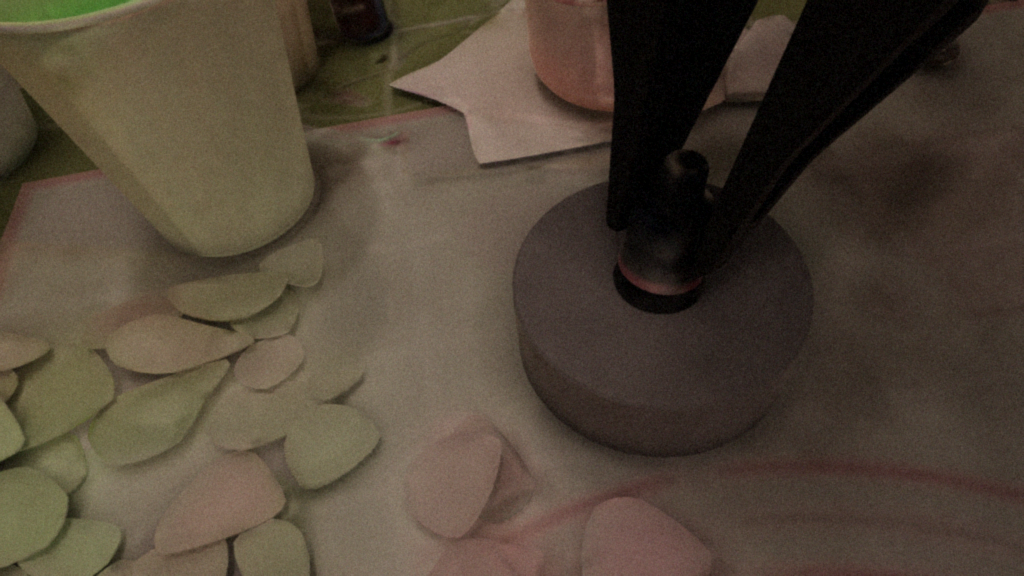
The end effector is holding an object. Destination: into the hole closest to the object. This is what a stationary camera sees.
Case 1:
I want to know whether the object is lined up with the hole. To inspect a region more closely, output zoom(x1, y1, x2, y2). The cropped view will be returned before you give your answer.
zoom(530, 150, 790, 410)
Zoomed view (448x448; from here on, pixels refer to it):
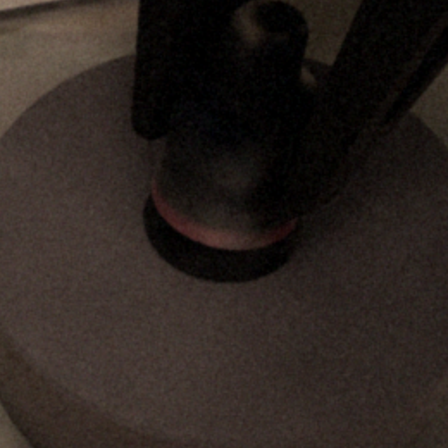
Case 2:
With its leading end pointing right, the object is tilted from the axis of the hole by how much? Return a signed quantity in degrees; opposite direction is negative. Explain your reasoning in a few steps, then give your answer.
Leading end at [224, 201]
30 mm back along its center line: [270, 24]
If it were straight, that would be at [246, 48]
The difference has a component of 20.4 px right
At about 8.22 px/mm, that's 20.4 / 8.22 = 2.5 mm
Its top leans asin(2.5 / 30) = 5° that way, so its leading end points left
Answer: -5
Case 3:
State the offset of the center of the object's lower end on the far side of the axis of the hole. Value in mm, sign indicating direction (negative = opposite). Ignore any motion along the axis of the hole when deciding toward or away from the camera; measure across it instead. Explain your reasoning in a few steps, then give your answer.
Leading end at [224, 201], hole at [222, 218]
Gap along the axis ≈ 3.6 mm
Pushed straight in, it lands at [222, 216]
Its miss has a component of 1.9 px to the far side
Scale that way ≈ 5.41 px/mm
Offset = 1.9 / 5.41 = 0.4 mm
Answer: 0.4
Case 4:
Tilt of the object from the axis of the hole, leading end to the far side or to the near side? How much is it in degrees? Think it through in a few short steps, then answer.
If it were straight, the object would be seen about 39° from end-on
It's seen about 50° from end-on
Its top leans 50 - 39 = 11° to the far side, so its leading end points to the near side
Answer: near side, 11 deg
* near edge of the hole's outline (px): [213, 282]
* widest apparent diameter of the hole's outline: 160 px
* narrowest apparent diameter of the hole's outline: 123 px
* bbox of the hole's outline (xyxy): [143, 159, 302, 283]
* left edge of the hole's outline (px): [143, 208]
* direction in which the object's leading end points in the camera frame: [-0.05, 0.72, 0.69]
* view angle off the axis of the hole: 38 deg
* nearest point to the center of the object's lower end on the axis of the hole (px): [224, 203]
